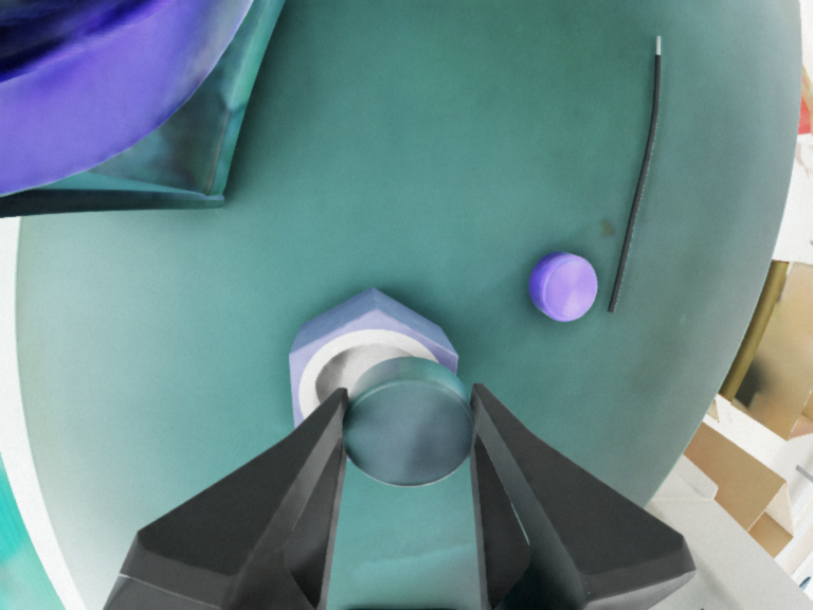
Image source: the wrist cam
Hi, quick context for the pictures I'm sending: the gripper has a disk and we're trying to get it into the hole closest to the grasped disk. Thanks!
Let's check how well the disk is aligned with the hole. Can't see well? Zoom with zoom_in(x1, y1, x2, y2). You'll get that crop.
zoom_in(250, 270, 520, 540)
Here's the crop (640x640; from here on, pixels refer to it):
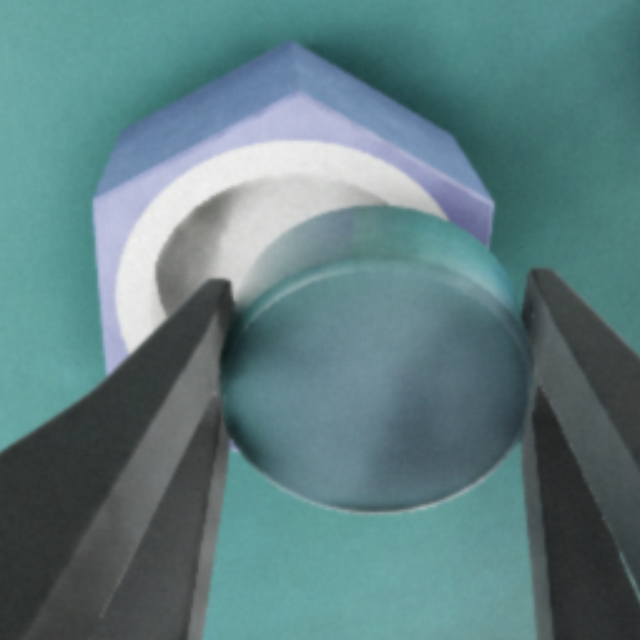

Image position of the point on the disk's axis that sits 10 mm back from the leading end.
(376, 377)

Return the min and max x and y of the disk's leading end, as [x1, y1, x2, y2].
[232, 203, 519, 445]

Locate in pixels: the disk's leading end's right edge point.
(519, 317)

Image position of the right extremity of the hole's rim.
(435, 283)

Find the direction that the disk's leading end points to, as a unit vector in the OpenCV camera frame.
[0.00, -0.28, 0.96]

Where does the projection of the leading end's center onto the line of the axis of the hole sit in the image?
(295, 328)

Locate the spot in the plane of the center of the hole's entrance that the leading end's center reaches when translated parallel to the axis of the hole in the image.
(370, 313)

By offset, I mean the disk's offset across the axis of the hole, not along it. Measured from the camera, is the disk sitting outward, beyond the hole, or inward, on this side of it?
Outward

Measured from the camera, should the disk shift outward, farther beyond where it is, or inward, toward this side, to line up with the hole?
Inward

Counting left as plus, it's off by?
-10.3 mm

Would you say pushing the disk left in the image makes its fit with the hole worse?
No

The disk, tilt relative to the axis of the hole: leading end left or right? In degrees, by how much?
7° right

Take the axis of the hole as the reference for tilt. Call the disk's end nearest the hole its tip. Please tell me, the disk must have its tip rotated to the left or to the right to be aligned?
To the left.
